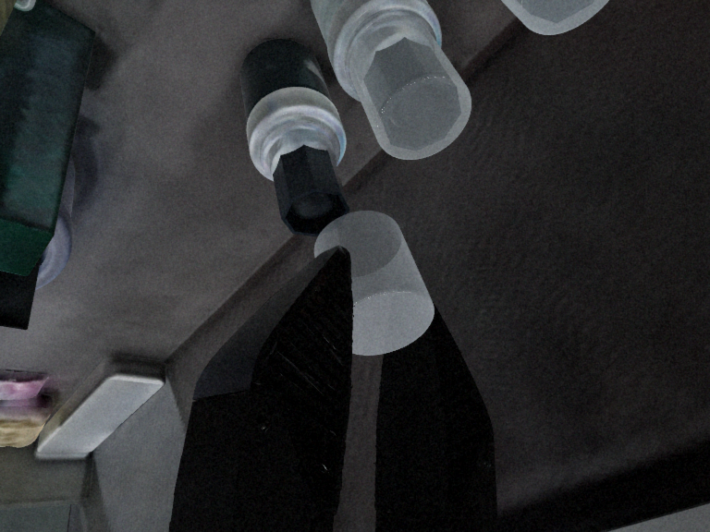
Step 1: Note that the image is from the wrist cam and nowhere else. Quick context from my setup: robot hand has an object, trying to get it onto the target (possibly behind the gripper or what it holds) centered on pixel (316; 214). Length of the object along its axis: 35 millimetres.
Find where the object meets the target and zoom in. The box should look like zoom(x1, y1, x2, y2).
zoom(170, 90, 470, 390)
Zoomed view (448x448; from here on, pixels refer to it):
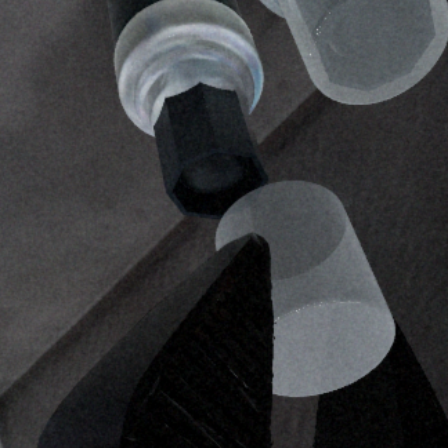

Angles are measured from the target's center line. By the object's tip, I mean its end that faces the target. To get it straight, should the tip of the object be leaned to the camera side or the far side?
Lean it 8° to the camera side.

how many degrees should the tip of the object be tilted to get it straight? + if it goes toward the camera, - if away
+8°

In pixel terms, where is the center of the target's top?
[218, 185]

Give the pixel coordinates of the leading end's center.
[281, 233]

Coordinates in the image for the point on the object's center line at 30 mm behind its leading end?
[314, 332]

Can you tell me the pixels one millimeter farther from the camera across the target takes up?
2.7

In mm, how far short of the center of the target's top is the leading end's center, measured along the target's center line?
19.3 mm

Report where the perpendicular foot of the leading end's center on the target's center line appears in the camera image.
[233, 245]

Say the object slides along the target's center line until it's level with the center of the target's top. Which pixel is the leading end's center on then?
[263, 175]
